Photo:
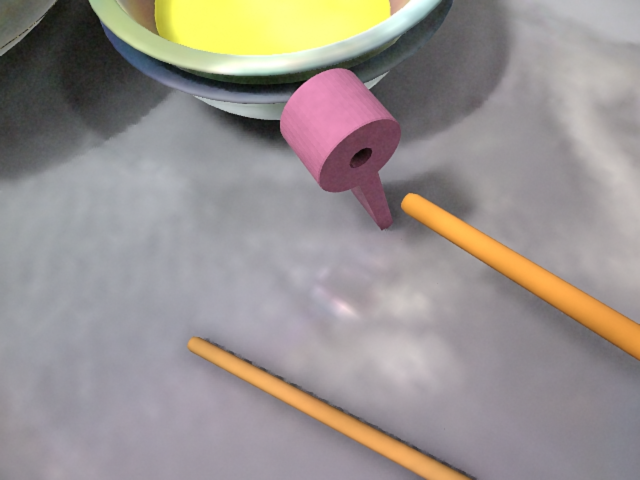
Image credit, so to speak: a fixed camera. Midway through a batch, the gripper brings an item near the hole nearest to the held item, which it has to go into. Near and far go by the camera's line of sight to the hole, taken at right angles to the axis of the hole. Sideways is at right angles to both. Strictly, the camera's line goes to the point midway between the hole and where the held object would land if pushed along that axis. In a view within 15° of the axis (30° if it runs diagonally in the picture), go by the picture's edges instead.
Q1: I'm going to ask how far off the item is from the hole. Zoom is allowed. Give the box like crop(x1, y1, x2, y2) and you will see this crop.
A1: crop(310, 60, 560, 310)
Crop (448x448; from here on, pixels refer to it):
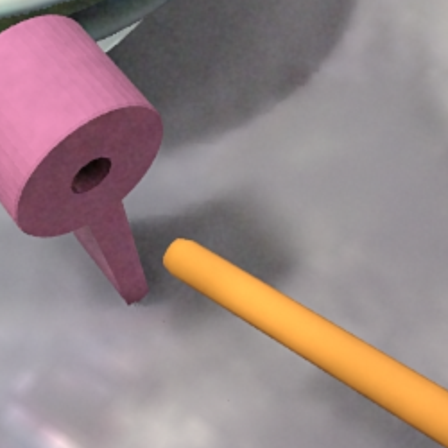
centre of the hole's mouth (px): (91, 175)
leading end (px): (173, 252)
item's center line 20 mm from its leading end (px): (274, 314)
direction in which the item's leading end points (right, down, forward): [-0.70, -0.52, 0.49]
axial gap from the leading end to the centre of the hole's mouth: 23.9 mm
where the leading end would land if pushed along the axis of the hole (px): (92, 155)
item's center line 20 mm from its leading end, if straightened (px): (248, 343)

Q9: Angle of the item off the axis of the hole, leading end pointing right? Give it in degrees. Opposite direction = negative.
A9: -17

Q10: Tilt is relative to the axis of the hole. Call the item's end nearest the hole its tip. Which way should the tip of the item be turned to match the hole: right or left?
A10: Right

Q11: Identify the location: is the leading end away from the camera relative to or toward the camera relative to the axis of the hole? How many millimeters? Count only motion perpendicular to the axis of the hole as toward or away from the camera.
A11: 5.4 mm toward

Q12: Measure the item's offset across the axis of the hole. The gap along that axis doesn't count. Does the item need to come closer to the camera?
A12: No.

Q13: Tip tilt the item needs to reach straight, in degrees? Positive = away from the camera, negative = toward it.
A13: -4°

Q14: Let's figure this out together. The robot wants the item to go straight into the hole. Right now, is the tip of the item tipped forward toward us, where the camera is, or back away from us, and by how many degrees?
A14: Back away from us, 4 degrees.
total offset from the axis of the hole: 5.9 mm
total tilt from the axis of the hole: 18°
